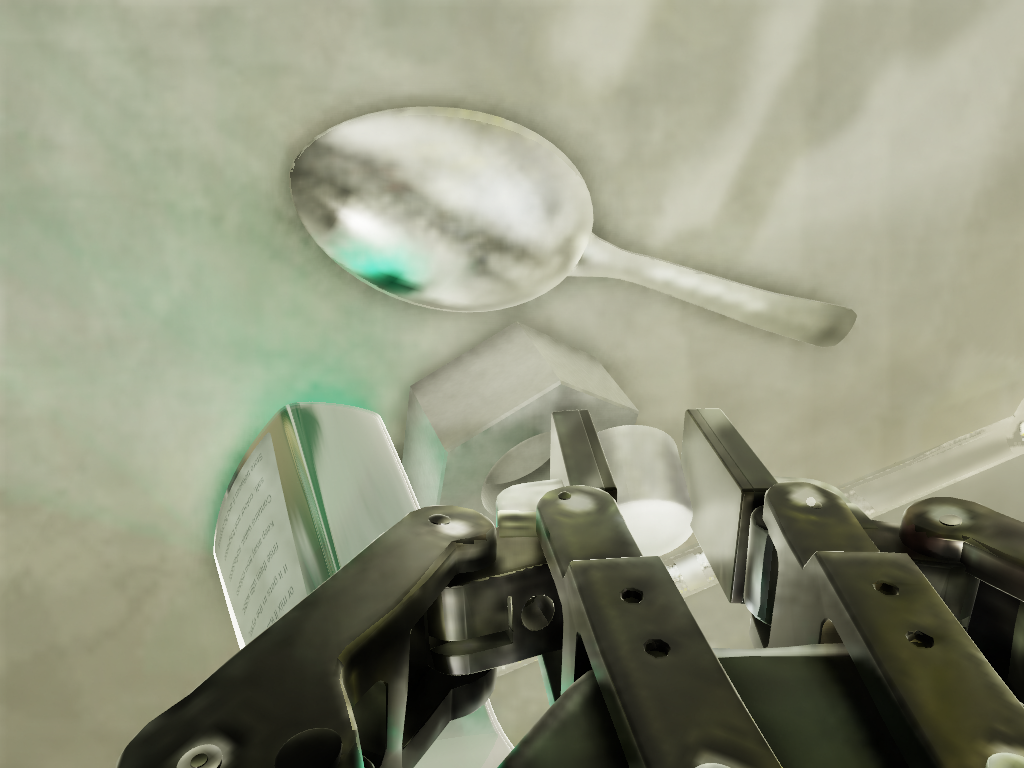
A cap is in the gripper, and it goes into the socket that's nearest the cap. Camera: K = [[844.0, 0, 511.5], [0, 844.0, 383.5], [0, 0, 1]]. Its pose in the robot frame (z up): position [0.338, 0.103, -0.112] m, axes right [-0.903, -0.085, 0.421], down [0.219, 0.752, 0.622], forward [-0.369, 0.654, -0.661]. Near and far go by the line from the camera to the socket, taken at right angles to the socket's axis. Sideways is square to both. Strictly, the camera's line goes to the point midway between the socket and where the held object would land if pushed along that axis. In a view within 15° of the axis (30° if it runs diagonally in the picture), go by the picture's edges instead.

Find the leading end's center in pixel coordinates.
[621, 459]
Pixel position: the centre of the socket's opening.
[536, 476]
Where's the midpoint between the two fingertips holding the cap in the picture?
[631, 462]
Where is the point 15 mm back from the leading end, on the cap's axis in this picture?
[635, 520]
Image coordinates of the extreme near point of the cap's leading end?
[604, 429]
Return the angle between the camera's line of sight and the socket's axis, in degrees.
54.8°
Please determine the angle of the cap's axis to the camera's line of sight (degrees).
54.8°
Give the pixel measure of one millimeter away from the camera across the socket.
2.7
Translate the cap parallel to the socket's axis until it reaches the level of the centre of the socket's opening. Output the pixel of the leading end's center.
[606, 439]
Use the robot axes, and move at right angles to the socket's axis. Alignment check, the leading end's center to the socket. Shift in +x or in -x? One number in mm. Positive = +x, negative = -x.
16.2
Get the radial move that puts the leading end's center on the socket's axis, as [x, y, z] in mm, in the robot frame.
[16.2, 5.5, 0.0]
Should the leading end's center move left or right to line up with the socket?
Left
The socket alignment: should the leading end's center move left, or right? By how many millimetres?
Left, 16.8 mm
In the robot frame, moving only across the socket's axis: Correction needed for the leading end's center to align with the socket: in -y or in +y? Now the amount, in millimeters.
+y, 5.5 mm
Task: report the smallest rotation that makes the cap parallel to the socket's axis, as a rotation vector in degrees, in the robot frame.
[7, -19, 0]
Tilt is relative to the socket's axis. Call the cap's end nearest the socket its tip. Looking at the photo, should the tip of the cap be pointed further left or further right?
It should be pointed further left.
